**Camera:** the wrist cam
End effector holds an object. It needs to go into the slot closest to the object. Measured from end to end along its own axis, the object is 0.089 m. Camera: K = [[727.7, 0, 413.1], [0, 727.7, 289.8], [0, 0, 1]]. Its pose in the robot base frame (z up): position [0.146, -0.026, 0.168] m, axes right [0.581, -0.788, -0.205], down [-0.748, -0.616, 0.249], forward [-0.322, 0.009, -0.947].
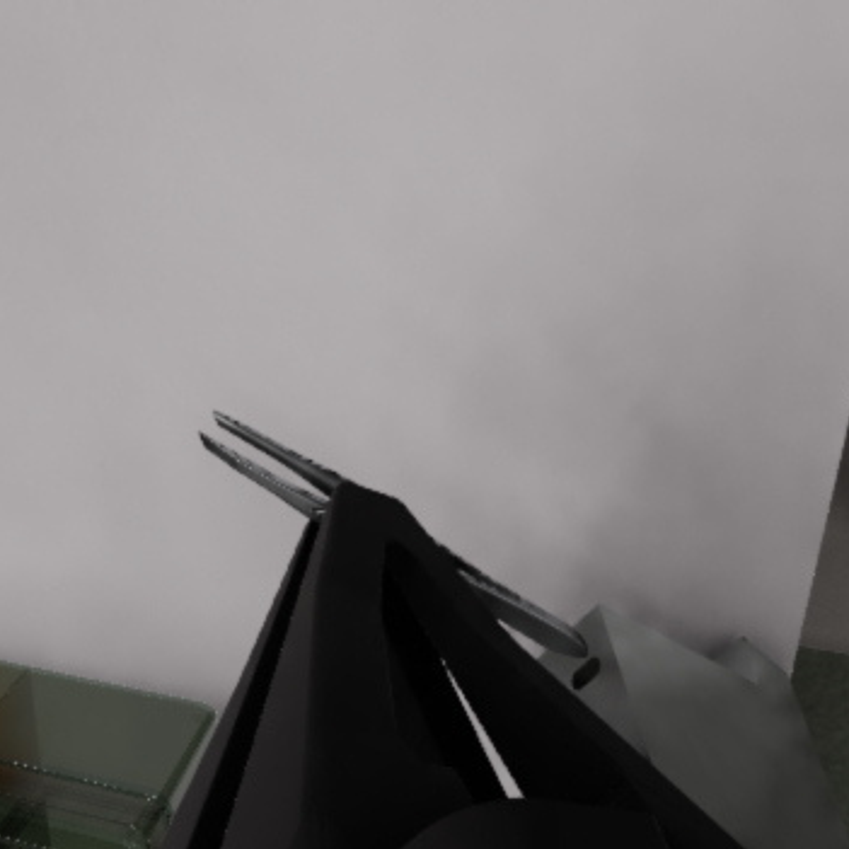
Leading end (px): [585, 653]
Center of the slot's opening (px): [585, 673]
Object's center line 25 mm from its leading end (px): [486, 594]
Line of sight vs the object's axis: 57°
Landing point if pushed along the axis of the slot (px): [589, 655]
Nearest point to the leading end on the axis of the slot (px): [582, 672]
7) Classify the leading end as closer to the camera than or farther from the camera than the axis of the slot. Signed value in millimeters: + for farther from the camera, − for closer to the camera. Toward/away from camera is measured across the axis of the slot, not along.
0.6
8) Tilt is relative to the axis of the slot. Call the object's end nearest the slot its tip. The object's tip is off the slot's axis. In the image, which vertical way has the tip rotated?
Down
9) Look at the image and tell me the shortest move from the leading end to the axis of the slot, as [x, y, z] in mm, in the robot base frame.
[-2.2, -0.8, 2.5]
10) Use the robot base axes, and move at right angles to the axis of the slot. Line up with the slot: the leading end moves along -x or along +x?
-x
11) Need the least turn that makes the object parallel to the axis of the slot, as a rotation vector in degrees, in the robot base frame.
[8, 0, -1]
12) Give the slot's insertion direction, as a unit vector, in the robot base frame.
[0.00, -0.95, -0.32]
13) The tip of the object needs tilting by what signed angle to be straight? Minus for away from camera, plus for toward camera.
-6°
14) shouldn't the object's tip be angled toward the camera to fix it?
no
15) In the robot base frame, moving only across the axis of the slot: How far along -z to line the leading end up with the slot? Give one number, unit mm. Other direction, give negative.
-2.5
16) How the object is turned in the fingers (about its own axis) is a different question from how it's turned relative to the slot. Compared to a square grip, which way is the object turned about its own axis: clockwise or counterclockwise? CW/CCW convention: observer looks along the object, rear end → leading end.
Clockwise
